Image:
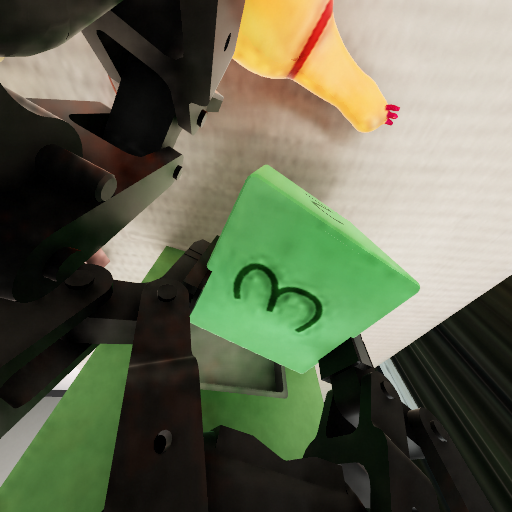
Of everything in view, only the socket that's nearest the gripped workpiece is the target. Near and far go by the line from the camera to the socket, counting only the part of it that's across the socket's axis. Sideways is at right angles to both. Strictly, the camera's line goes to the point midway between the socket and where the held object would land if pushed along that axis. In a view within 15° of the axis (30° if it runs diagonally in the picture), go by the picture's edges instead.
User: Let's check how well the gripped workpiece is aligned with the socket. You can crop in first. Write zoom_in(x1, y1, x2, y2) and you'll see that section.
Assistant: zoom_in(110, 160, 380, 430)
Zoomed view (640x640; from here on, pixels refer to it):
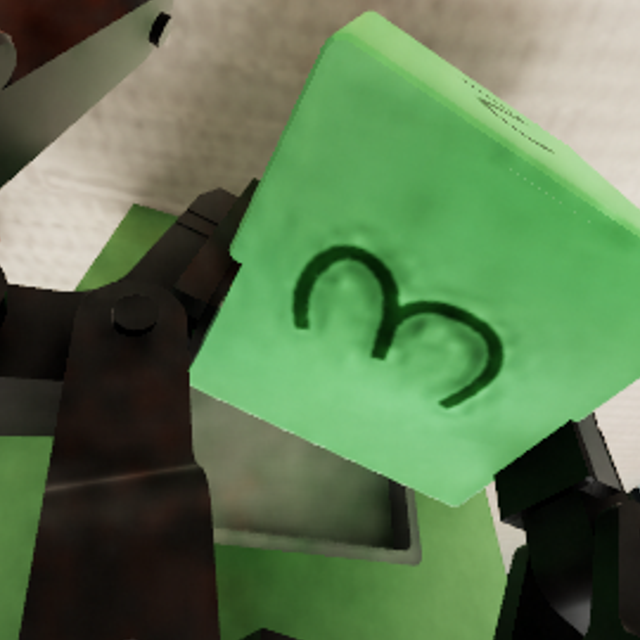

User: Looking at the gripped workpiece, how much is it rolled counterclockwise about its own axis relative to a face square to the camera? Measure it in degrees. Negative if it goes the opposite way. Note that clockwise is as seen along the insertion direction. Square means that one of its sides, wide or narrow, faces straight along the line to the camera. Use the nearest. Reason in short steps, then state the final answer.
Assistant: Across its leading end, its midline runs from (229, 278) to (440, 387)
Square to the camera, that would run from (253, 256) to (437, 424)
So it's rolled about 22° counterclockwise
Answer: 22

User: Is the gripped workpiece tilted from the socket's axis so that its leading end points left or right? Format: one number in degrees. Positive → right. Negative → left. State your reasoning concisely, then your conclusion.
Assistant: Leading end at (340, 336)
50 mm back along its center line: (452, 205)
If it were straight, that would be at (430, 203)
The difference has a component of 19.6 px right
At about 4.58 px/mm, that's 19.6 / 4.58 = 4.3 mm
Its back end leans asin(4.3 / 50) = 5° that way, so its leading end points left
Answer: -5

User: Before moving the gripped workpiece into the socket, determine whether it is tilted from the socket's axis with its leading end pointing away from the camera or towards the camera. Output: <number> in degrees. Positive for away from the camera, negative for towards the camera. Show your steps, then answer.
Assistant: If it were straight, the gripped workpiece would be seen about 42° from end-on
It's seen about 50° from end-on
Its back end leans 50 - 42 = 8° away from the camera, so its leading end points towards the camera
Answer: -8

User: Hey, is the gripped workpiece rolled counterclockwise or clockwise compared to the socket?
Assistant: clockwise

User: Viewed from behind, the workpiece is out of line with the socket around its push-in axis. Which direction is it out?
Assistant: Clockwise

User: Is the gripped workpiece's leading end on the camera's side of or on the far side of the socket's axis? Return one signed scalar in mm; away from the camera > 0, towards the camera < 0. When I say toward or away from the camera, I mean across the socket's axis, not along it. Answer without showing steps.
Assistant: 5.7

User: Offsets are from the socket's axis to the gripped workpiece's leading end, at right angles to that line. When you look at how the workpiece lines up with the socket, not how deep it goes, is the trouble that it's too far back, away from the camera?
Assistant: Yes
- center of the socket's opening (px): (295, 401)
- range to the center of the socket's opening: 14.2 cm
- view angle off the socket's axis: 32 degrees
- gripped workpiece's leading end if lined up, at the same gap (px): (331, 348)
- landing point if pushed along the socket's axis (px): (305, 388)
